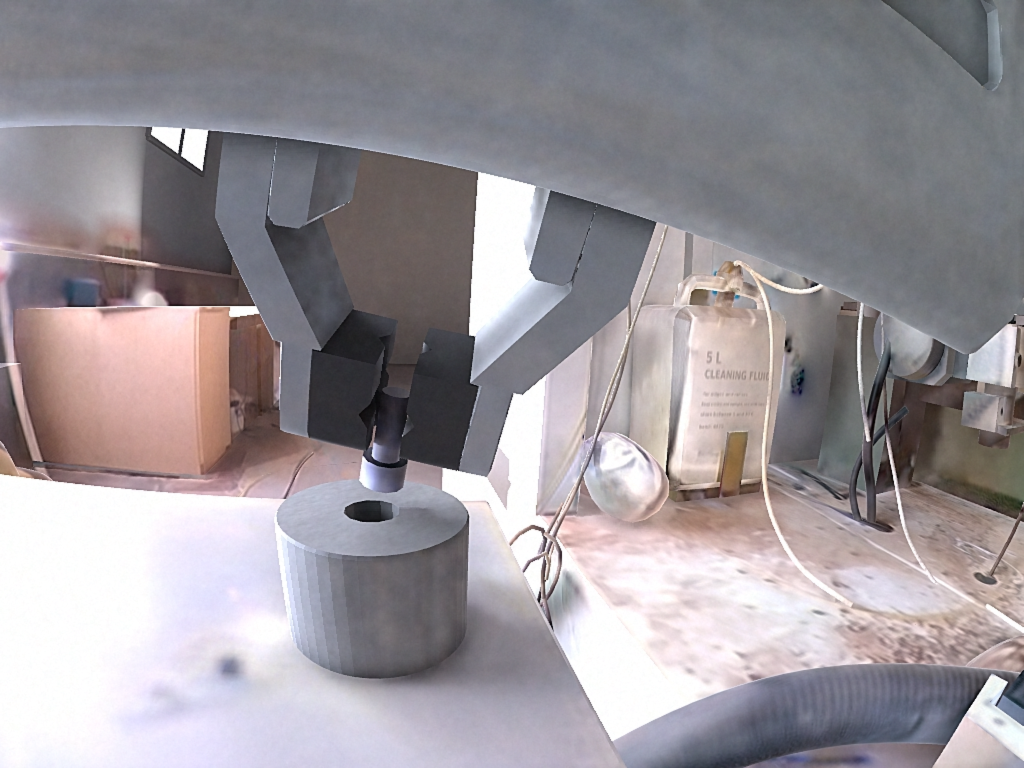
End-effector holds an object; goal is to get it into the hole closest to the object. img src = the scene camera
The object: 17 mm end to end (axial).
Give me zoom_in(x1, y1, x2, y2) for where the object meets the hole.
zoom_in(290, 370, 480, 560)
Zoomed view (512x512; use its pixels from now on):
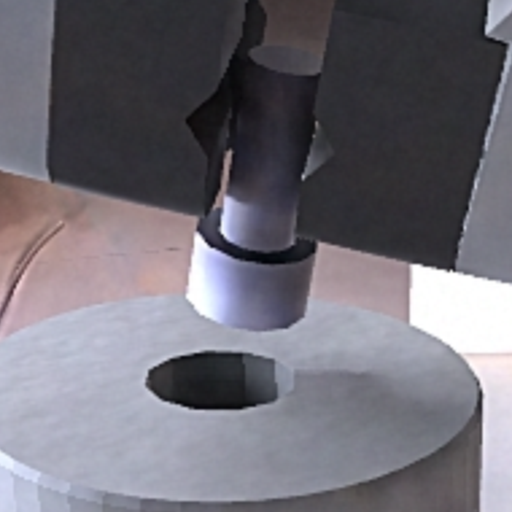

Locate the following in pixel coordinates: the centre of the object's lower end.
(246, 299)

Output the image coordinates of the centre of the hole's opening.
(220, 379)

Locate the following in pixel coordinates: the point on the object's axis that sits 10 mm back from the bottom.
(269, 161)

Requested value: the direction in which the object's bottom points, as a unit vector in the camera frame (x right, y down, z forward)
[-0.24, 0.93, 0.27]

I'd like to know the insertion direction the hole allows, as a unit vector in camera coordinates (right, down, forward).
[-0.06, 0.99, 0.15]

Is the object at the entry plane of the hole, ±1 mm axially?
No

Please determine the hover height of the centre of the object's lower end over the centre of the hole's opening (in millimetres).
5

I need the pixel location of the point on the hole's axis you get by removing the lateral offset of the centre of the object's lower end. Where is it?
(218, 313)

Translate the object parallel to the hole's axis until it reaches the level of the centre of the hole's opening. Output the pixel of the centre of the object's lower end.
(248, 363)

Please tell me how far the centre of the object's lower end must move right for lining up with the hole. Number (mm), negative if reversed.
-2

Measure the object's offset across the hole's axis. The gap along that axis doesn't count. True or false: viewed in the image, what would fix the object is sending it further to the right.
False

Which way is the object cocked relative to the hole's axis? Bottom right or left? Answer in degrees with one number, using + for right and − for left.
-8.6

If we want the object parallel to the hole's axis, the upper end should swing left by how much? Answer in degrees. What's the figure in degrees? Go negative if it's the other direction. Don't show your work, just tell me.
8.6

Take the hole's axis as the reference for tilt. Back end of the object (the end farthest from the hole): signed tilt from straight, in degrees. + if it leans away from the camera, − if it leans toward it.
-10.0°

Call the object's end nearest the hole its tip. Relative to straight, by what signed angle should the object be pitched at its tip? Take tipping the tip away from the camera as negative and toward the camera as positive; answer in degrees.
+10.0°

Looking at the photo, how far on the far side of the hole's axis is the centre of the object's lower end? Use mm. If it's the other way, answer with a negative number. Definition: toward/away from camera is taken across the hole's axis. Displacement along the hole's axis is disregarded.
3

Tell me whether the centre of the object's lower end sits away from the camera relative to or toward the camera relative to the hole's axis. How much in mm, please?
3 mm away
